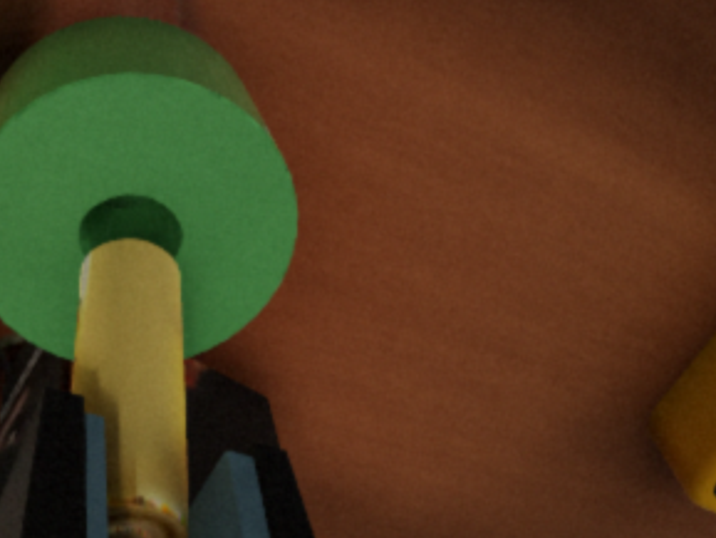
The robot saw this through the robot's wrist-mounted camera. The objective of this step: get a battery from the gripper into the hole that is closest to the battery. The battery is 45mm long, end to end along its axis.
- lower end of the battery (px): (130, 271)
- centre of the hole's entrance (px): (130, 236)
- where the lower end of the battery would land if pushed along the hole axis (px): (124, 215)
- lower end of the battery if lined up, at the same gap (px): (136, 293)
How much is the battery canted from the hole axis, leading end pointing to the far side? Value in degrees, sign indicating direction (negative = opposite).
-9
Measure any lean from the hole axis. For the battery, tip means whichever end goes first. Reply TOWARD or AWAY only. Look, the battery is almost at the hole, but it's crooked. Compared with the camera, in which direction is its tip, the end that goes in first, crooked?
TOWARD
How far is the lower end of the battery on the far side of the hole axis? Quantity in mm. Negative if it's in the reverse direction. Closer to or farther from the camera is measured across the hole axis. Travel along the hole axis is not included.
-4
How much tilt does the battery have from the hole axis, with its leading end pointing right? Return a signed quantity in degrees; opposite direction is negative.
5
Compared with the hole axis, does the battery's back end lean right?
no
